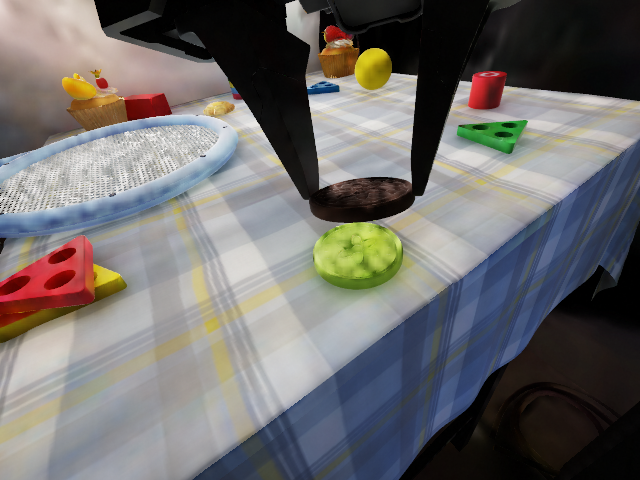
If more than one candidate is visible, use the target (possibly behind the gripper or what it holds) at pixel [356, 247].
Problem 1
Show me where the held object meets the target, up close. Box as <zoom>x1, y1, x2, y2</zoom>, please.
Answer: <zoom>290, 130, 480, 320</zoom>
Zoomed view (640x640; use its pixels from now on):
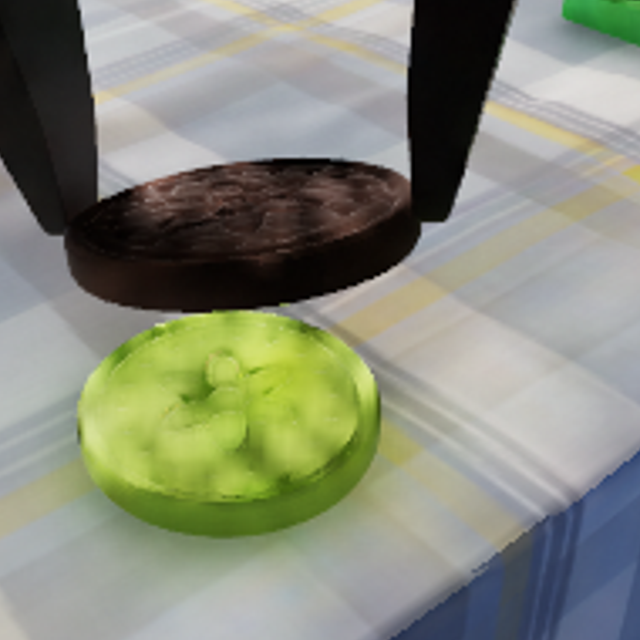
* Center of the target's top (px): (225, 395)
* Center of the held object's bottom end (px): (239, 252)
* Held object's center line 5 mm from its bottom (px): (234, 214)
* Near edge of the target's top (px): (229, 507)
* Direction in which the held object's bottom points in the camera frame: [0.17, 0.89, 0.43]
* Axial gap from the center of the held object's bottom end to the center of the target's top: 26 mm
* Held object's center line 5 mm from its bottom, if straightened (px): (238, 217)
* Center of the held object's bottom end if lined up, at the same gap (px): (217, 242)
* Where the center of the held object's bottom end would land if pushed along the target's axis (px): (244, 407)

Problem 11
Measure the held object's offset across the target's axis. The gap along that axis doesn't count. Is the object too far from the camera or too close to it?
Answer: Too close to the camera, by 3 mm.

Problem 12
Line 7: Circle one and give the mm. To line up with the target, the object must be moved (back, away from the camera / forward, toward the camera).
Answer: Back, away from the camera, 3 mm

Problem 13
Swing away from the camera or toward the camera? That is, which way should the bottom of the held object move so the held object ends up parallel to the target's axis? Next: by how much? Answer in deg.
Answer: 12° away

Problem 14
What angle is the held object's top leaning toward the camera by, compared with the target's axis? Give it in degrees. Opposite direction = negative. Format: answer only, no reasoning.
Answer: -12

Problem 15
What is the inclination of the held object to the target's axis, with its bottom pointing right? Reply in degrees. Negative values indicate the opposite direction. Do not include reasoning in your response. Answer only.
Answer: 5

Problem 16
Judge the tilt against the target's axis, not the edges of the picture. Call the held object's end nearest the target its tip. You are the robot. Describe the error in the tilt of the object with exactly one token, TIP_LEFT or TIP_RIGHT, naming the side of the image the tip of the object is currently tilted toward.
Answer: TIP_RIGHT
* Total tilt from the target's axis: 13°
